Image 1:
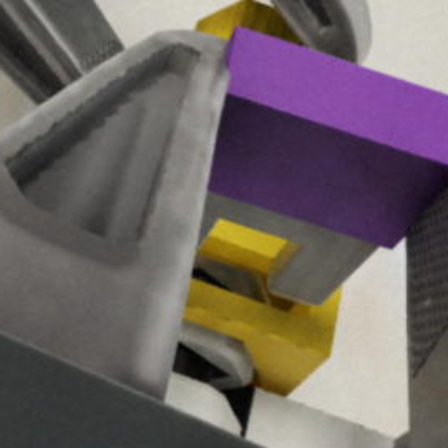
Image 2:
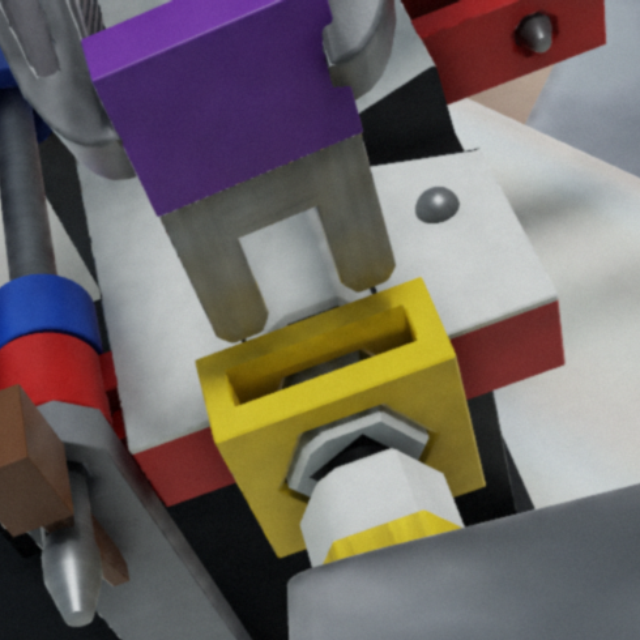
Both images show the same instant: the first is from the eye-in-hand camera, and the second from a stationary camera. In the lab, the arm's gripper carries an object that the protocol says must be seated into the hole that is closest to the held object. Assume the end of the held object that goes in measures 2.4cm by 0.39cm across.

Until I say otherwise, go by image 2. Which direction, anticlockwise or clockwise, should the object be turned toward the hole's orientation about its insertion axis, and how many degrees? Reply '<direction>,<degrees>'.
clockwise,2
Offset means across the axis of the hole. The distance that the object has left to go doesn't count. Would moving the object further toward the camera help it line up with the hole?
Yes
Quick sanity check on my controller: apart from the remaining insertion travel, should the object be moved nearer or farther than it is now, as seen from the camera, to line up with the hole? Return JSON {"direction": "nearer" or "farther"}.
{"direction": "nearer"}
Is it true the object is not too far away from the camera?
No
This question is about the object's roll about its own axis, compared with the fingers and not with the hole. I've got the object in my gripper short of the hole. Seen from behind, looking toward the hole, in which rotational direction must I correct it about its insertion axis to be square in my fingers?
Clockwise
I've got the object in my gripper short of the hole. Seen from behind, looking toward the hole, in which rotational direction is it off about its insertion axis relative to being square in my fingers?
Counter-clockwise
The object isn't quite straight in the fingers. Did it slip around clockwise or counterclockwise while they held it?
It slipped around counterclockwise, 7 degrees.
